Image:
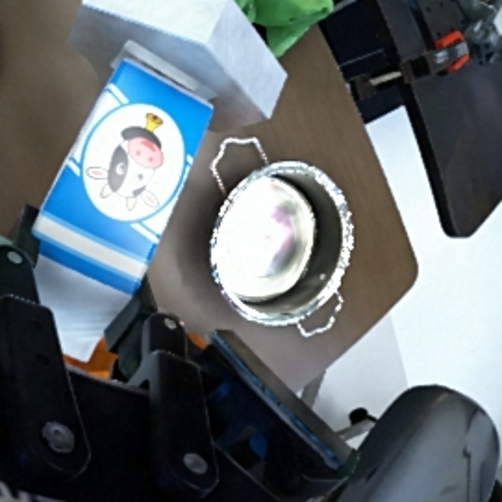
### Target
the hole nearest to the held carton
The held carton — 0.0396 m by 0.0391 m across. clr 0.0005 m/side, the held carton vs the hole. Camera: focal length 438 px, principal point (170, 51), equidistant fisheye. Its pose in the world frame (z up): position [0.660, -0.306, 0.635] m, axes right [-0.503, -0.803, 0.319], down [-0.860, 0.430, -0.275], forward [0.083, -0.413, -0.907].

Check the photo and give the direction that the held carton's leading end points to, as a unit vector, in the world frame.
[0.52, -0.85, -0.14]

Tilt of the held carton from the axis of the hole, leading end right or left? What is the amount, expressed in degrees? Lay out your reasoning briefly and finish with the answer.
Leading end at (156, 95)
50 mm back along its center line: (103, 206)
If it were straight, that would be at (97, 205)
The difference has a component of 5.6 px right
At about 2.69 px/mm, that's 5.6 / 2.69 = 2.1 mm
Its back end leans asin(2.1 / 50) = 2° that way, so its leading end points left
So: 2° left

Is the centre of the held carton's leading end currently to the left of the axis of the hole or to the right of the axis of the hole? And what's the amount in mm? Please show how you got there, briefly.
Leading end at (156, 95), hole at (159, 78)
Gap along the axis ≈ 7.4 mm
Pushed straight in, it lands at (164, 80)
Its miss has a component of 5.4 px right
Scale that way ≈ 2.42 px/mm
Offset = 5.4 / 2.42 = 2.2 mm
So: 2.2 mm right

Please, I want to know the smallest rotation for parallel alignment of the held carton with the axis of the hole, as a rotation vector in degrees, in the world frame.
[-7, -4, -1]

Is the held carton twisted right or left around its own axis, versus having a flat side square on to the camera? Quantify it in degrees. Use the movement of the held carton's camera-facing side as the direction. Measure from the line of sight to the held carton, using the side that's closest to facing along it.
8° right

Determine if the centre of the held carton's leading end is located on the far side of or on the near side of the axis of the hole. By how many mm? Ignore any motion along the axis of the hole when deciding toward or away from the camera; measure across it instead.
Hard to tell from this view: somewhere between 8.0 mm to the near side and 2.0 mm to the far side. I'd look again from closer, or from another side.

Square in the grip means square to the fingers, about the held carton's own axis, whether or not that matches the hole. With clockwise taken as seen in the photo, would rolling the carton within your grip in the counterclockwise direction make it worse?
Yes

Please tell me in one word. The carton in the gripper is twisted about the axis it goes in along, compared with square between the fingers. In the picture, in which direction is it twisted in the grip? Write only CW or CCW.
CCW

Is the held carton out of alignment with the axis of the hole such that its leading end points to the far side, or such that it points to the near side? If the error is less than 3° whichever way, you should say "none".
Far side

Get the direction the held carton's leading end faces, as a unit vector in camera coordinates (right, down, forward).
[0.38, -0.77, 0.52]
